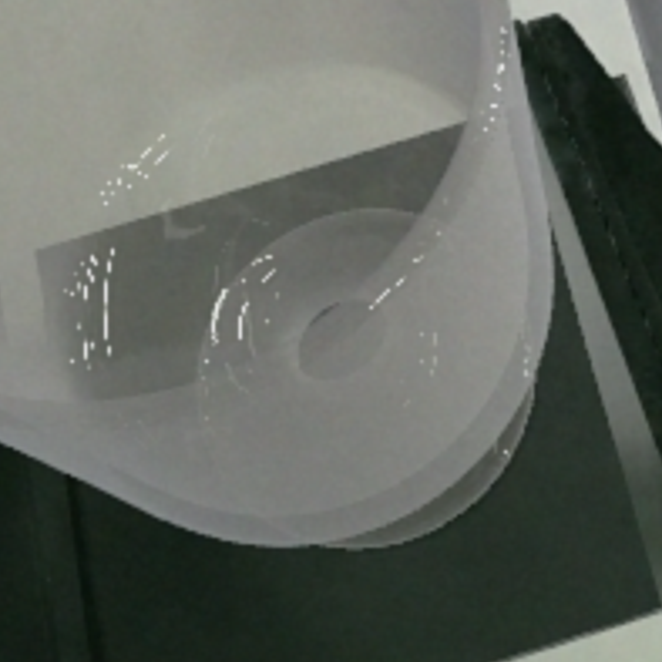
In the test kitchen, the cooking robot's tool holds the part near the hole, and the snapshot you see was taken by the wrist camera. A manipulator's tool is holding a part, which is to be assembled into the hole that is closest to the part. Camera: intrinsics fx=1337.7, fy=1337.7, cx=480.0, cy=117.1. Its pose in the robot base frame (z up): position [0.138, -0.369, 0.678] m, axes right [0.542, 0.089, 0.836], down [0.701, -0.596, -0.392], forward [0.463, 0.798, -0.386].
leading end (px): (367, 373)
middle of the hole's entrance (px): (369, 376)

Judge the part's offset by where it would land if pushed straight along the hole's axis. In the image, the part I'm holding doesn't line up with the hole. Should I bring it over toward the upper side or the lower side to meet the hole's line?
upper

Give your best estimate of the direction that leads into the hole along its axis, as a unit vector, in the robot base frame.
[0.73, 0.51, -0.46]
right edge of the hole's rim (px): (531, 374)

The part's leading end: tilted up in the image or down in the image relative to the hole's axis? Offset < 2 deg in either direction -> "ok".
down

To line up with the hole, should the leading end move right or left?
left

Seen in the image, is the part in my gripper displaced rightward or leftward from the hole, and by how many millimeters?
Rightward, 2.0 mm
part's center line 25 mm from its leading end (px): (335, 330)

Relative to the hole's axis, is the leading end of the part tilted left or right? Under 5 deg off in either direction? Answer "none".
none

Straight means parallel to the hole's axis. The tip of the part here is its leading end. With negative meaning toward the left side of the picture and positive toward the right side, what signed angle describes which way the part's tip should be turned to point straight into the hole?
-3.1°
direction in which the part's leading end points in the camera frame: [0.11, 0.43, 0.90]

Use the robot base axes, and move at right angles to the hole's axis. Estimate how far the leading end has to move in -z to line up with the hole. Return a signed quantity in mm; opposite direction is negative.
1.1
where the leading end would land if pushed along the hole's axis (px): (380, 393)

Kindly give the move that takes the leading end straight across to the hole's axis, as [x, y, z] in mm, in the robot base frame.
[-2.4, 2.5, -1.1]

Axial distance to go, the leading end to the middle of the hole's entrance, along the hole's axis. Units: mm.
Hard to tell from nearly end-on: roughly 2 to 28 mm. A look from the side would settle it.
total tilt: 4.1 deg
